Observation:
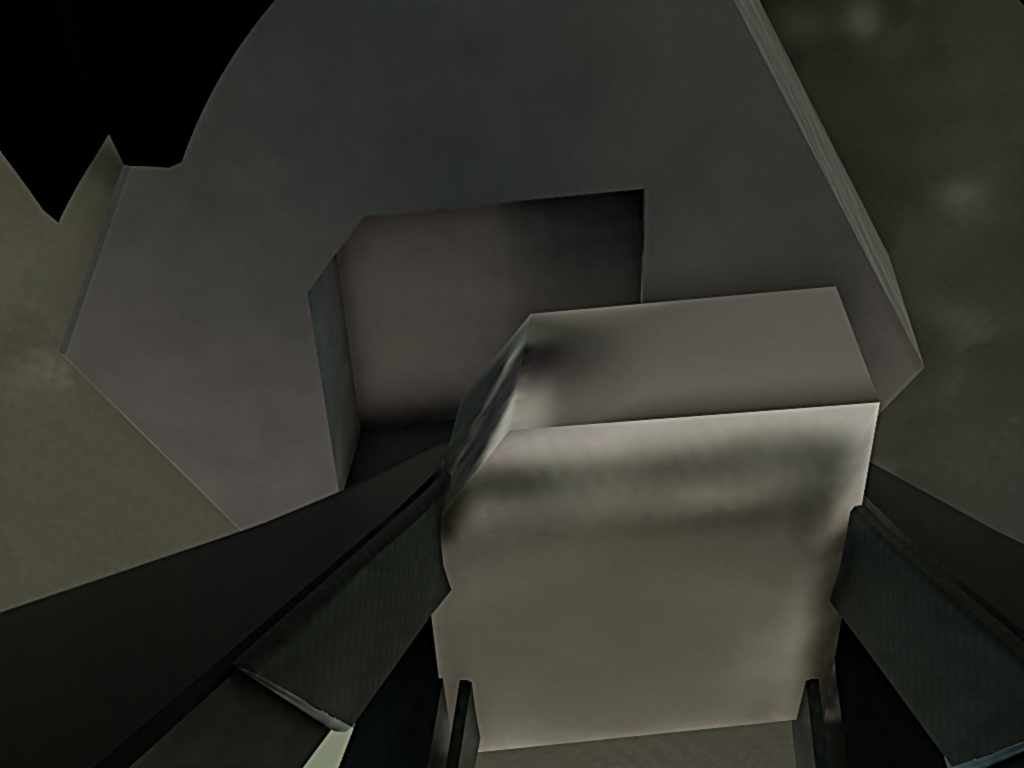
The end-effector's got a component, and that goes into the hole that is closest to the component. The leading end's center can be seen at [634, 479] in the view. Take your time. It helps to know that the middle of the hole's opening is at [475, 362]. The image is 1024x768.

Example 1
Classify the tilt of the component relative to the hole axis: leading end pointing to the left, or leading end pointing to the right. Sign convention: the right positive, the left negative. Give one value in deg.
1

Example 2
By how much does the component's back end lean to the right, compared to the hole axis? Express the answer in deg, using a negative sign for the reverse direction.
-1

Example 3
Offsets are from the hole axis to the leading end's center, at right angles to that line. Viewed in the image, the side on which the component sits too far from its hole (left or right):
Right

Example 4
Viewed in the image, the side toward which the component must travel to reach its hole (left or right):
Left

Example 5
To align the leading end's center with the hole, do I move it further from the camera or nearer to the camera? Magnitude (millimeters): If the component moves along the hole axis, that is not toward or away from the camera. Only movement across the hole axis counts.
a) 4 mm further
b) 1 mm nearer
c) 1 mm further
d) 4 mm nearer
a

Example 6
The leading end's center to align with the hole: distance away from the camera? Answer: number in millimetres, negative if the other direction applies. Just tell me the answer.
4

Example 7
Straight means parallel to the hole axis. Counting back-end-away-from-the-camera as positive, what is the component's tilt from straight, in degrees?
-9 degrees

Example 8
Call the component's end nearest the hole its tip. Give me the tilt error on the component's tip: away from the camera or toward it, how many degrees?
Away from the camera, 9°

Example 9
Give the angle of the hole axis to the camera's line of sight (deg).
37 degrees

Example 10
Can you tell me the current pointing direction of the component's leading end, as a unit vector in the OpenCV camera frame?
[0.09, -0.47, 0.88]

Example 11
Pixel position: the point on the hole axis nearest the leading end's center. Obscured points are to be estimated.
[451, 492]

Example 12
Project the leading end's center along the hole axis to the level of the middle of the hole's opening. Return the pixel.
[635, 348]
